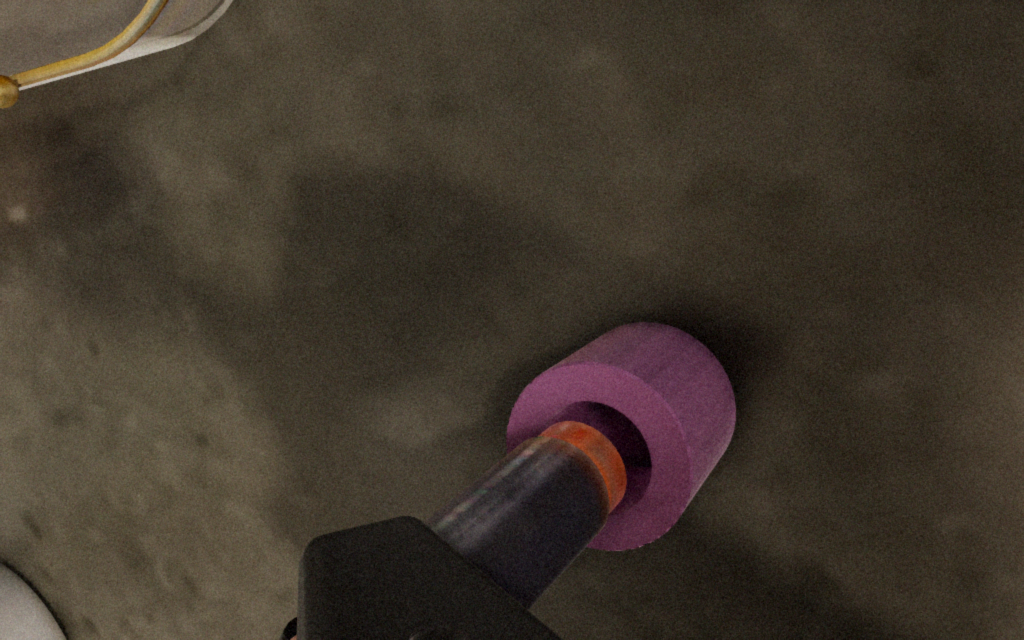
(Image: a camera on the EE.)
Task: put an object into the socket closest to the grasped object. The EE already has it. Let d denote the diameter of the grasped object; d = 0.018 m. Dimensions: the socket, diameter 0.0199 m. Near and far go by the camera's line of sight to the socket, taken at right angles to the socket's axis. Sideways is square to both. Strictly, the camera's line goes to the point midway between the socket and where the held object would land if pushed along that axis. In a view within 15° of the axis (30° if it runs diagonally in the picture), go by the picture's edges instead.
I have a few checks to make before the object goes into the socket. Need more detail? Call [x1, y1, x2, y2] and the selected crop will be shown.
[470, 360, 740, 630]
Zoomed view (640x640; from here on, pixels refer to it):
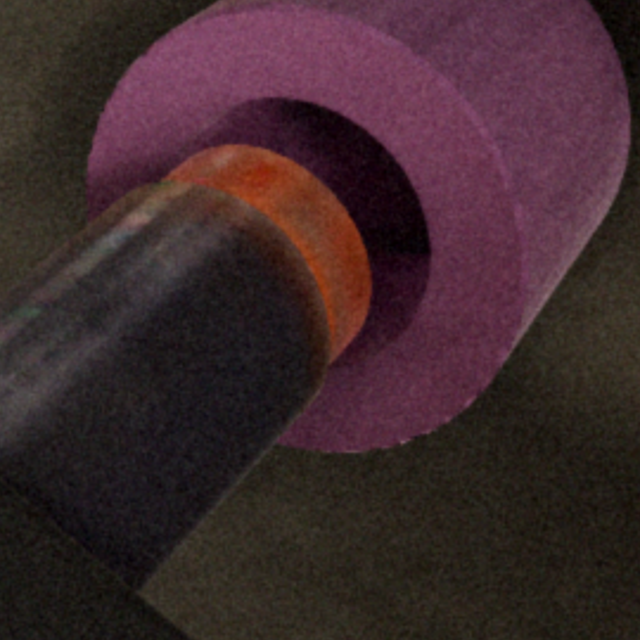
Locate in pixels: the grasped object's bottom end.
(264, 252)
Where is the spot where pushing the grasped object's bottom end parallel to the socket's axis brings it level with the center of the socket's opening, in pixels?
(284, 233)
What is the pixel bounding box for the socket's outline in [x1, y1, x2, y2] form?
[163, 97, 429, 369]
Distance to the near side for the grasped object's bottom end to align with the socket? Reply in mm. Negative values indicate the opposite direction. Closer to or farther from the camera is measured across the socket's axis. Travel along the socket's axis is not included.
0
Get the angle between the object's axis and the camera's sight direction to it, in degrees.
41°
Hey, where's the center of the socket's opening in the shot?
(292, 234)
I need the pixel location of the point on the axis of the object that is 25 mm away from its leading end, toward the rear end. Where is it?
(62, 443)
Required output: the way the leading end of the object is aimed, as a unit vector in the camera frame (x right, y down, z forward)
[0.54, -0.32, 0.78]
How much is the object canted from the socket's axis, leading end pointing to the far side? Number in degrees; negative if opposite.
-9
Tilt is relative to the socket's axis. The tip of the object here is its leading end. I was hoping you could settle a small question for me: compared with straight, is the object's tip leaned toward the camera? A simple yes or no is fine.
Yes
